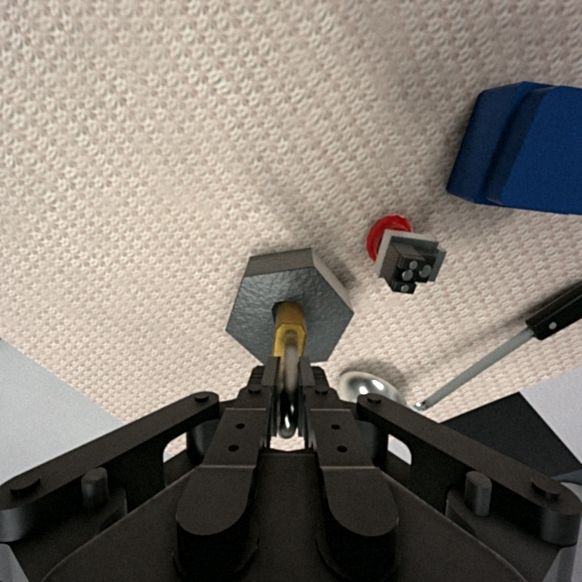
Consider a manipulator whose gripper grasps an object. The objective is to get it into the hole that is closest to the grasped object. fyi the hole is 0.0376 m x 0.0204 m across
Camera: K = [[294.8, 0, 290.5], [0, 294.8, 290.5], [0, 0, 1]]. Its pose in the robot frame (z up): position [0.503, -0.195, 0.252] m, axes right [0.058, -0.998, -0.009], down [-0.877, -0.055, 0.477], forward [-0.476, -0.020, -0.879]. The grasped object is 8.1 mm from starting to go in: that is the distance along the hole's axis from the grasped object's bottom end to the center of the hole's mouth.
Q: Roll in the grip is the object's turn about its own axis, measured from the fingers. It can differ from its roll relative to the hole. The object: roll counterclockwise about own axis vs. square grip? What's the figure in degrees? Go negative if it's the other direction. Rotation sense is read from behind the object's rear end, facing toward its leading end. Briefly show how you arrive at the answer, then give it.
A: Across its leading end, its midline runs from (275, 324) to (301, 327)
Square in the fingers, that would run from (275, 325) to (301, 325)
So it's rolled about 7° clockwise
Answer: -7
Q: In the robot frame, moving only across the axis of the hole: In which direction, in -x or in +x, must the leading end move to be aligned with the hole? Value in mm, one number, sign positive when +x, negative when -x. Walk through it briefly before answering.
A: Move right ≈ -0.1 mm, along [0.03, -1.00, 0.00]
Move away from the camera ≈ 3.1 mm, along [-1.00, -0.03, 0.00]
x: -0.1 × 0.03 + 3.1 × -1.0 = -3.1 mm
Answer: -3.1
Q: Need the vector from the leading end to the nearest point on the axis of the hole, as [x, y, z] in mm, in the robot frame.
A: [-3.1, 0.0, 0.0]
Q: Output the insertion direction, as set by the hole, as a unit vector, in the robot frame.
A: [0.00, 0.00, -1.00]
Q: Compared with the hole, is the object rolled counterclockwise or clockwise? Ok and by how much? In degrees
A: clockwise, 17°
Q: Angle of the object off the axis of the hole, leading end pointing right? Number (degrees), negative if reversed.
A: -1
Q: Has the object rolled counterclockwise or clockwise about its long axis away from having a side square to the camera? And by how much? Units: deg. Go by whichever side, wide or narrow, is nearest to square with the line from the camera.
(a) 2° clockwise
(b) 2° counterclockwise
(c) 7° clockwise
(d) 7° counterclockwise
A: c
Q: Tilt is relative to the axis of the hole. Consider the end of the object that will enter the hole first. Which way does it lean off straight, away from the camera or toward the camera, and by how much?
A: Away from the camera, 8°
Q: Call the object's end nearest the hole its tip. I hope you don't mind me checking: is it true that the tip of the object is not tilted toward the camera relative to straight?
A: Yes
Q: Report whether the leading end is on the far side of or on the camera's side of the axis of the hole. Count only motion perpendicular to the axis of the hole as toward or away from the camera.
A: camera's side
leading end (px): (288, 325)
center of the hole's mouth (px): (288, 322)
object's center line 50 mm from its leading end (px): (288, 368)
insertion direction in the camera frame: [0.01, -0.48, 0.88]
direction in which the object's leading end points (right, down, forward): [-0.01, -0.35, 0.94]
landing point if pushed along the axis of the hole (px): (288, 319)
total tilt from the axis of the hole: 8°
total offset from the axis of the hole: 3.1 mm
